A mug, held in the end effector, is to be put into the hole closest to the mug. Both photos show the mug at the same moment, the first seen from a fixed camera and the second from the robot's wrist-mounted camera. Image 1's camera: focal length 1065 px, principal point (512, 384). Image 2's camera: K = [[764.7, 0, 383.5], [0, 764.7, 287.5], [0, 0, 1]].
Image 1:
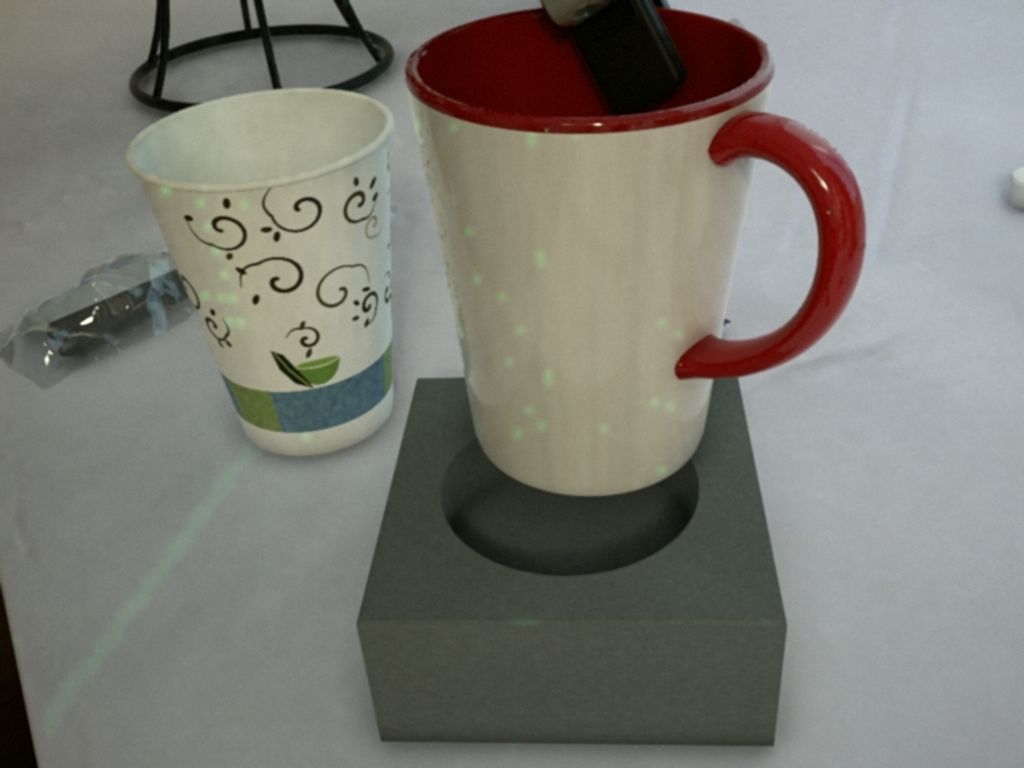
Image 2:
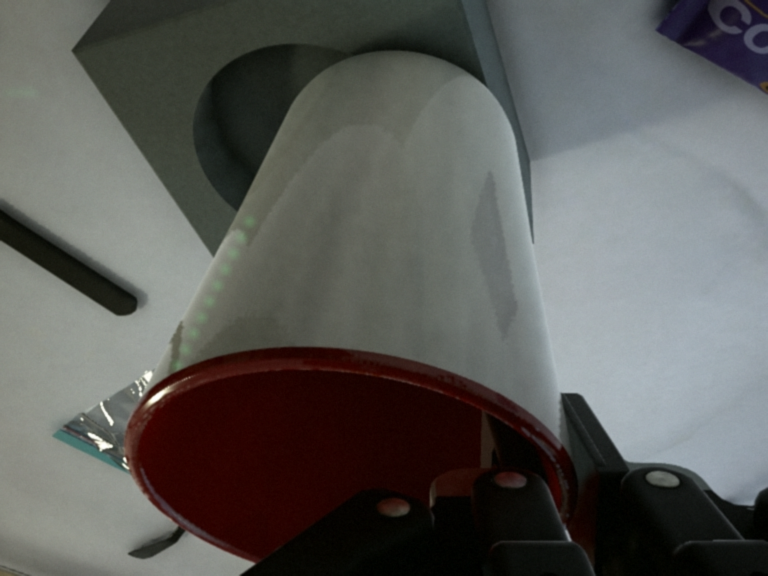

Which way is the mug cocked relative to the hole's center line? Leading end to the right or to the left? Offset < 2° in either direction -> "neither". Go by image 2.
neither
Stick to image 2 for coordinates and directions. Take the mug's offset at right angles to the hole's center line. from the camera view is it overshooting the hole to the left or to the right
to the right
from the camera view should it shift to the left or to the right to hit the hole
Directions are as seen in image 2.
to the left
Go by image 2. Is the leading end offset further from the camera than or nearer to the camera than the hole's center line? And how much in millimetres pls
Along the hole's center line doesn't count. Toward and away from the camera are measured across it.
Nearer, 9 mm
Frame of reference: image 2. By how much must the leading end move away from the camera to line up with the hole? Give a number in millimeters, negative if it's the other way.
+9
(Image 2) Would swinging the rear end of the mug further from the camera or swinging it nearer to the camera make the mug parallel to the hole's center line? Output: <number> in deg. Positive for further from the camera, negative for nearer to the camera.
-1
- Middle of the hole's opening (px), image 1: (568, 484)
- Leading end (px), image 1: (588, 424)
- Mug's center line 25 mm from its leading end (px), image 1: (588, 353)
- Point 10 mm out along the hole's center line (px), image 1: (567, 455)
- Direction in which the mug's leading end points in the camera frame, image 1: [0.04, 0.82, 0.57]
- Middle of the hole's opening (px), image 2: (311, 154)
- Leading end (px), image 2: (398, 152)
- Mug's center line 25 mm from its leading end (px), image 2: (390, 209)
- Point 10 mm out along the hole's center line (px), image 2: (305, 175)
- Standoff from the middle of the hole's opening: 1 mm
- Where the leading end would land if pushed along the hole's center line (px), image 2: (399, 149)
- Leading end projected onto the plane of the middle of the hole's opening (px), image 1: (588, 428)
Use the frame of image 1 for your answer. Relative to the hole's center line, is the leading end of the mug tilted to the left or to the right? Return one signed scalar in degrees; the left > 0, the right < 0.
+1
